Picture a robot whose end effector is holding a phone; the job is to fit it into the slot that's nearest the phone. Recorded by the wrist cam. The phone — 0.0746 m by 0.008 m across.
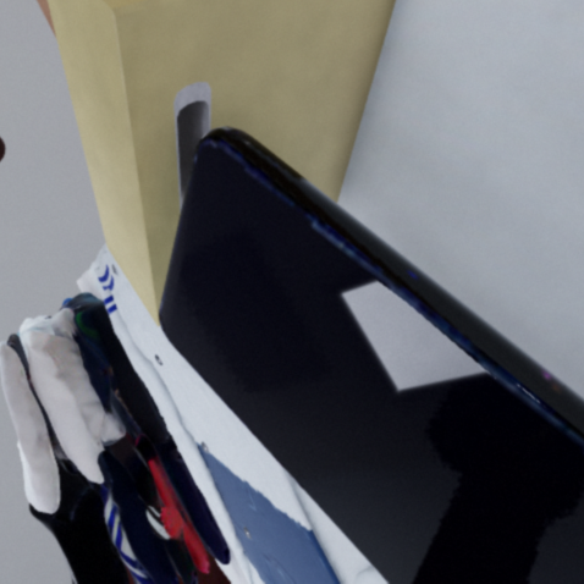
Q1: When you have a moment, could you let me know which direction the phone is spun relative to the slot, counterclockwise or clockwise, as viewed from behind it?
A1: Clockwise
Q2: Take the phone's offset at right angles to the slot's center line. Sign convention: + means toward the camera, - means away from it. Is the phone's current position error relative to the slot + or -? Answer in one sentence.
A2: The error is +.
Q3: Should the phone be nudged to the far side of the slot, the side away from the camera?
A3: Yes
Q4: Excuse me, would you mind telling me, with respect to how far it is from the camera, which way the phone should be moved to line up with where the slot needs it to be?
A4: Farther from the camera
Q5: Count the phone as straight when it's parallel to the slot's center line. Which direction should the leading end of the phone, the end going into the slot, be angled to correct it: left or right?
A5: right
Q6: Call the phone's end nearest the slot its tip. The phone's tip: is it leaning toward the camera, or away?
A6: toward
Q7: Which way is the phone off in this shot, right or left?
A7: It's off to the left.
